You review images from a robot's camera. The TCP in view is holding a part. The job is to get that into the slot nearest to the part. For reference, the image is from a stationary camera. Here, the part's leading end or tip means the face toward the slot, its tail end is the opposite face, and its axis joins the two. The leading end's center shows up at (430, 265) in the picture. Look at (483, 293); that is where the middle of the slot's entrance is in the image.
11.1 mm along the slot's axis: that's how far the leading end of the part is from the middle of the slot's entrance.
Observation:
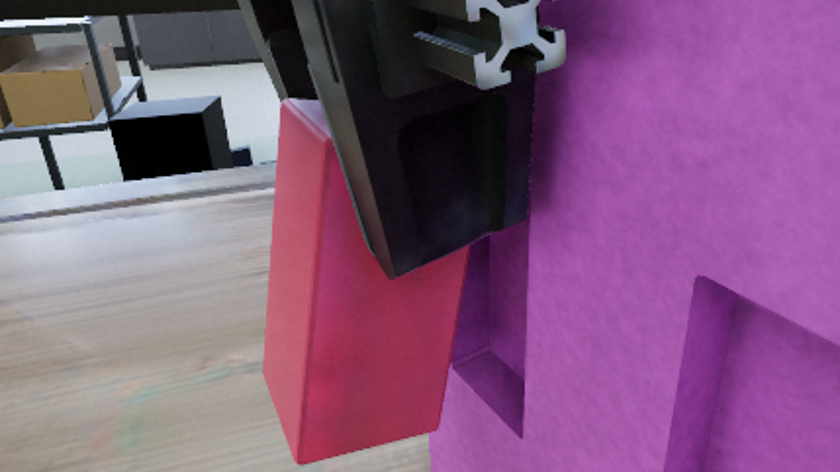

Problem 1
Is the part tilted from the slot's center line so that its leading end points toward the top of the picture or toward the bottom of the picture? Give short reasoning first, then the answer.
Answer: Leading end at (430, 265)
20 mm back along its center line: (336, 274)
If it were straight, that would be at (339, 297)
The difference has a component of 22.7 px toward the top of the picture
At about 5.28 px/mm, that's 22.7 / 5.28 = 4.3 mm
Its tail end leans asin(4.3 / 20) = 12° that way, so its leading end points toward the bottom of the picture
=> Down
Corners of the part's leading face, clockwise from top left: (421, 105), (491, 143), (440, 432), (386, 353)
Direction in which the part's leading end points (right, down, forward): [0.85, -0.02, 0.53]
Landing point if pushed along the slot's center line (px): (474, 250)
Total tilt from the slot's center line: 13°
